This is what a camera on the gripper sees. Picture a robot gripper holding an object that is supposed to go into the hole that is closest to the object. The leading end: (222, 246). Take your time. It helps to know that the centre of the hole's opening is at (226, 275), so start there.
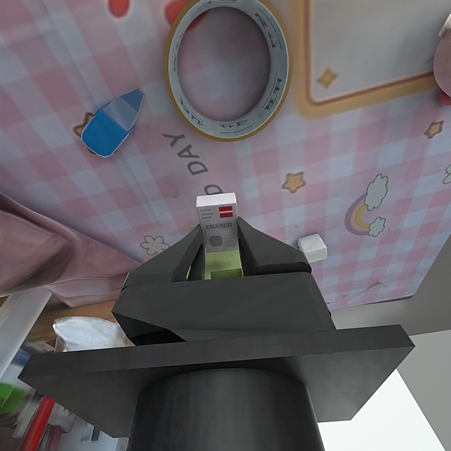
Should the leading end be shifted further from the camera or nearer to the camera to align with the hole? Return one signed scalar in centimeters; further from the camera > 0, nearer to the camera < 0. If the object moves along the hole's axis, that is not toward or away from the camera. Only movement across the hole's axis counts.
-0.34

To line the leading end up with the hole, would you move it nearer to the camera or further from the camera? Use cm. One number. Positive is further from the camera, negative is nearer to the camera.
-0.34

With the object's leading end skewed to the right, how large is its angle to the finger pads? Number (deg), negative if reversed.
0.2

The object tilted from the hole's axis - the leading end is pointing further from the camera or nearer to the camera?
Further

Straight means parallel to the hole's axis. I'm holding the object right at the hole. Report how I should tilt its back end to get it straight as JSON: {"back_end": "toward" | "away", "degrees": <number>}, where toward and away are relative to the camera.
{"back_end": "away", "degrees": 5.6}

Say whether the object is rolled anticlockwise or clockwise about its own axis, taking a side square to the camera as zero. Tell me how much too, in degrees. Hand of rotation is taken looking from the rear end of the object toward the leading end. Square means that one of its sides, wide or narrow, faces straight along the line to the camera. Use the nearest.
3.1° clockwise

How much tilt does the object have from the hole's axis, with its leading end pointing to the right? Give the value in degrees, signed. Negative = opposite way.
-0.1
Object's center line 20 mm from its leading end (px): (219, 228)
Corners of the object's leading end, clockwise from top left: (206, 242), (237, 239), (239, 250), (206, 253)
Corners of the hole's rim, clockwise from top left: (210, 271), (241, 268), (243, 280), (210, 284)
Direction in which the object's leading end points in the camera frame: [0.08, 0.71, 0.70]
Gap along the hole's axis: 3.19 cm
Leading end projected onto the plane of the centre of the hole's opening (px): (226, 272)
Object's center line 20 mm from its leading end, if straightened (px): (219, 226)
